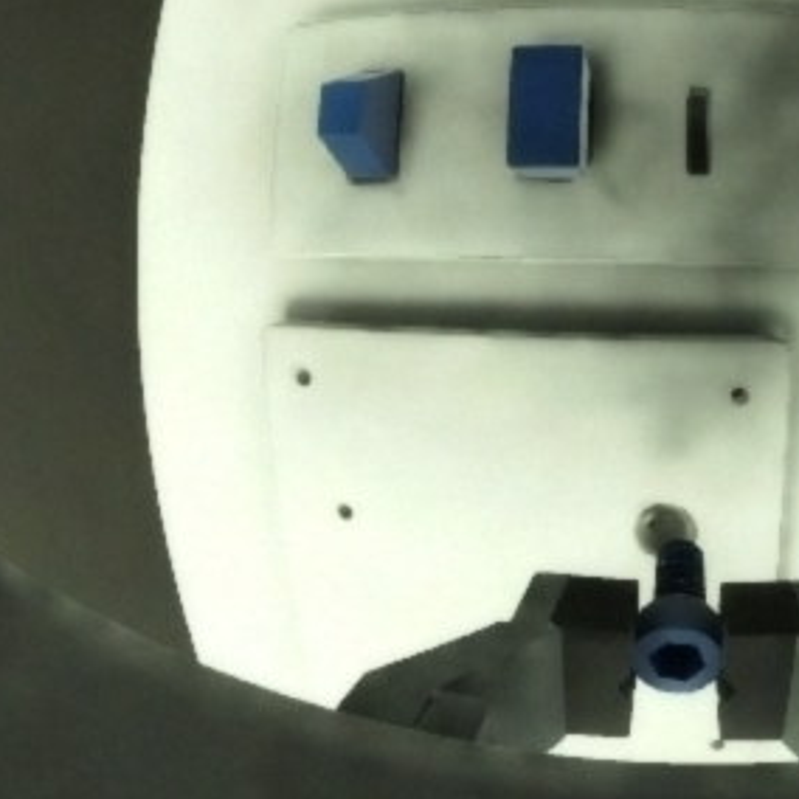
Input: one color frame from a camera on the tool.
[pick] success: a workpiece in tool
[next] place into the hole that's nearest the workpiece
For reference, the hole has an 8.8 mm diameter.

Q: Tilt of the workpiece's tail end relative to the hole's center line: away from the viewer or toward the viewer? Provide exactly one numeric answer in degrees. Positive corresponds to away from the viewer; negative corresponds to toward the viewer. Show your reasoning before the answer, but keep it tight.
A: Leading end at [680, 557]
20 mm back along its center line: [677, 626]
If it were straight, that would be at [688, 619]
The difference has a component of 6.5 px away from the viewer
At about 5.52 px/mm, that's 6.5 / 5.52 = 1.2 mm
Its tail end leans asin(1.2 / 20) = 3° that way, so its leading end points toward the viewer
Answer: +3
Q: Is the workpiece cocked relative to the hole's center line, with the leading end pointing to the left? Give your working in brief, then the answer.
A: Leading end at [680, 557]
20 mm back along its center line: [677, 626]
If it were straight, that would be at [688, 619]
The difference has a component of 12.0 px to the left
At about 7.01 px/mm, that's 12.0 / 7.01 = 1.7 mm
Its tail end leans asin(1.7 / 20) = 5° that way, so its leading end points to the right
Answer: No
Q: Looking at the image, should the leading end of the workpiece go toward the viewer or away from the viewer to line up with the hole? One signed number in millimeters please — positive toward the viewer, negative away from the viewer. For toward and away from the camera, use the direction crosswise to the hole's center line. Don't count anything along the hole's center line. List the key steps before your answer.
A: Leading end at [680, 557], hole at [666, 533]
Gap along the axis ≈ 19.1 mm
Pushed straight in, it lands at [674, 514]
Its miss has a component of 18.1 px toward the viewer
Scale that way ≈ 4.42 px/mm
Offset = 18.1 / 4.42 = 4.1 mm
Answer: -4.1
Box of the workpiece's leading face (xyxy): [656, 537, 704, 577]
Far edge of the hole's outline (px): [668, 552]
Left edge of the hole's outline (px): [644, 535]
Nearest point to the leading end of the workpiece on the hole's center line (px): [670, 579]
